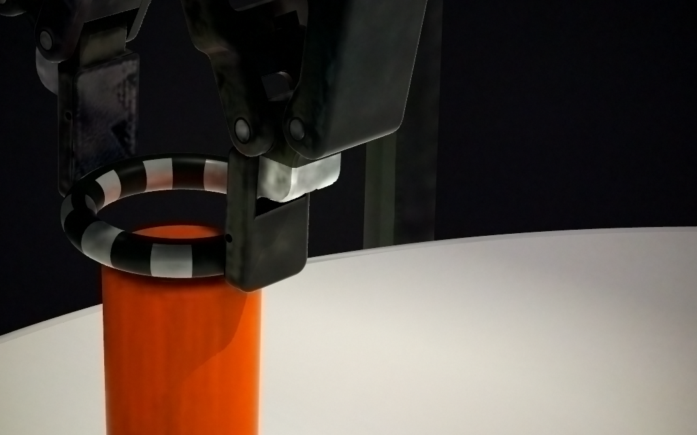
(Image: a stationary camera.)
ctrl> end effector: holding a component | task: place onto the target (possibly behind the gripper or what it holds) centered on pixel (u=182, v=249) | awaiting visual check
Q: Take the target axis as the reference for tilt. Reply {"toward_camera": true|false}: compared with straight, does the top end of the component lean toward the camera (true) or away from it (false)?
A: {"toward_camera": true}
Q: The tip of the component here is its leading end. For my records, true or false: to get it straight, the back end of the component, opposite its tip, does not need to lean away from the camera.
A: False
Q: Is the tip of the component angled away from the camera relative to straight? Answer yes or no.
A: yes
